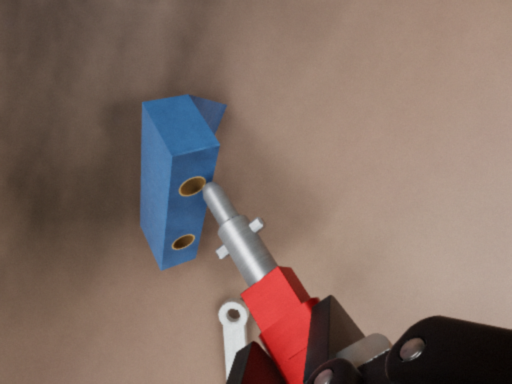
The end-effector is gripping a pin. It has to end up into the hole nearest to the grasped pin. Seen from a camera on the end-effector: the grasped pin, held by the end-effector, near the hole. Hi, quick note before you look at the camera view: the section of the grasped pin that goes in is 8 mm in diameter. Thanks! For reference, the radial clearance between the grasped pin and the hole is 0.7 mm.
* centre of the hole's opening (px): (192, 186)
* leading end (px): (208, 185)
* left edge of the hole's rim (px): (181, 192)
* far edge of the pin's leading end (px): (210, 189)
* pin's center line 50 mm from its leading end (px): (280, 304)
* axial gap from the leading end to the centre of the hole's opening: 3.1 mm
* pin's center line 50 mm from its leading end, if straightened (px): (277, 303)
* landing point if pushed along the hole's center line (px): (205, 179)

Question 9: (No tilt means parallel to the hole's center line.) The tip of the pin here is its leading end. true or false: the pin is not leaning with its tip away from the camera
true

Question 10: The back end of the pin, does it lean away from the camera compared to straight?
Yes

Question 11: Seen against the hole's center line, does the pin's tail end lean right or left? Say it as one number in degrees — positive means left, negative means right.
-1.0
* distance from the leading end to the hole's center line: 5.3 mm
